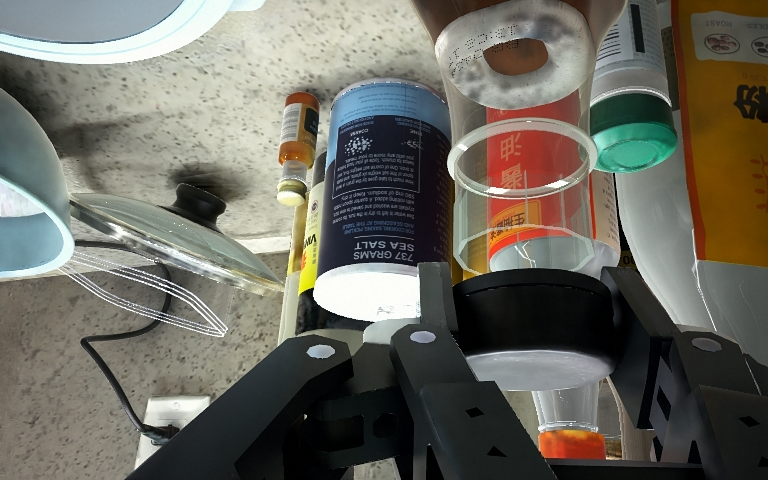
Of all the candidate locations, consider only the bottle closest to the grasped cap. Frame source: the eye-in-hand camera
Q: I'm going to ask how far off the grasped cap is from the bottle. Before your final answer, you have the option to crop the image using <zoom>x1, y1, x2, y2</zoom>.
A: <zoom>400, 210, 650, 460</zoom>
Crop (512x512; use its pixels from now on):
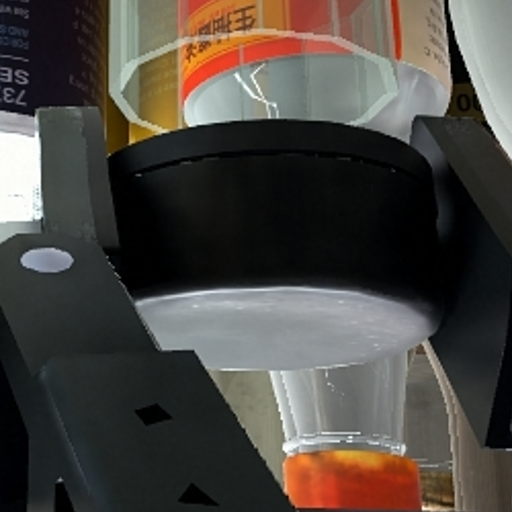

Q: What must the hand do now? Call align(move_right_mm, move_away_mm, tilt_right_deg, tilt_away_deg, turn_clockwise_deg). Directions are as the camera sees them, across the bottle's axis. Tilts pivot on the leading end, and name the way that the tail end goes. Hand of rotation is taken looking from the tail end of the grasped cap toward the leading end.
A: align(-0.1, 0.1, -1, 0, 0)
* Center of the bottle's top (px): (251, 92)
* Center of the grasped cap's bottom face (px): (256, 182)
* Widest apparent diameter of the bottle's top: 288 px
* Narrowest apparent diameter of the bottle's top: 116 px
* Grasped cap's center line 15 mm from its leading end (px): (263, 306)
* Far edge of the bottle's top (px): (254, 146)
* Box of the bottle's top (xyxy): [110, 28, 398, 146]
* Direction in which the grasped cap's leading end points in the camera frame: [0.04, -0.90, 0.44]
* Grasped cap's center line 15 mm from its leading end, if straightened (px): (261, 306)
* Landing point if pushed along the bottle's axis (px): (252, 92)
